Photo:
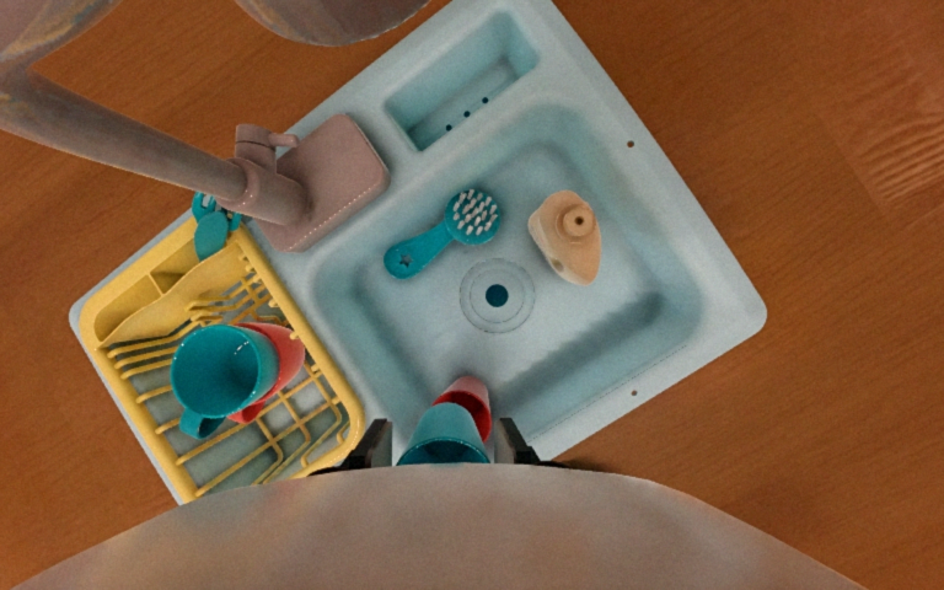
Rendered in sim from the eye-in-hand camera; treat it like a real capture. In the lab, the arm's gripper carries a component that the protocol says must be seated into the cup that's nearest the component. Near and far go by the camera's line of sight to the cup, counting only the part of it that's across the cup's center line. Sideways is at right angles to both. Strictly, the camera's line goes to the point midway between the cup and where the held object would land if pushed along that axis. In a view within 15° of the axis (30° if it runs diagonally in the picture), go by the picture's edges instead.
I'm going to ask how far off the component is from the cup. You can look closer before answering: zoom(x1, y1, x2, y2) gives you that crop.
zoom(380, 330, 540, 490)
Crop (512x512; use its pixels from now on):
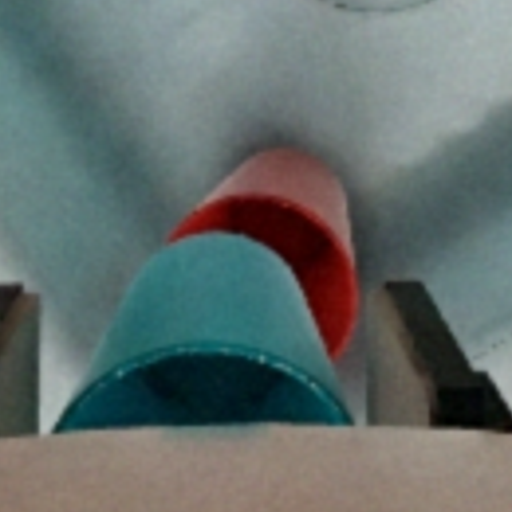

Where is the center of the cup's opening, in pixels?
[255, 294]

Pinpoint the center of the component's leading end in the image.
[214, 322]

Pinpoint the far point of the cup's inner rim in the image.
[222, 381]

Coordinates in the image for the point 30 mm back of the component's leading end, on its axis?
[209, 413]

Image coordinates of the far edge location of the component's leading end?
[182, 407]

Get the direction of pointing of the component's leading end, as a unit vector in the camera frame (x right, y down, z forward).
[-0.05, -0.04, 1.00]

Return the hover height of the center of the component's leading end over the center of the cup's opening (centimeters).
3.79 cm

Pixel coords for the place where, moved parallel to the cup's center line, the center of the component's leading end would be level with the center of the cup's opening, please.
[247, 241]

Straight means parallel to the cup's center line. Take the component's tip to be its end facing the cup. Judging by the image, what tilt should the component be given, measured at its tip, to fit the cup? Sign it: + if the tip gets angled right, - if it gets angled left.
8°

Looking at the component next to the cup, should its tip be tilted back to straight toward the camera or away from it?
Its tip should be tilted back toward the camera.

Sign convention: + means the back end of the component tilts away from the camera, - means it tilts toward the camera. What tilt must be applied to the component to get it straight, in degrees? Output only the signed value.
+3

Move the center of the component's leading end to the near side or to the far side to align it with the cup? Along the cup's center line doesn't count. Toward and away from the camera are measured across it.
Far side

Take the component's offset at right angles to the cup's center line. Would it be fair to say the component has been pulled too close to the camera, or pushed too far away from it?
pulled
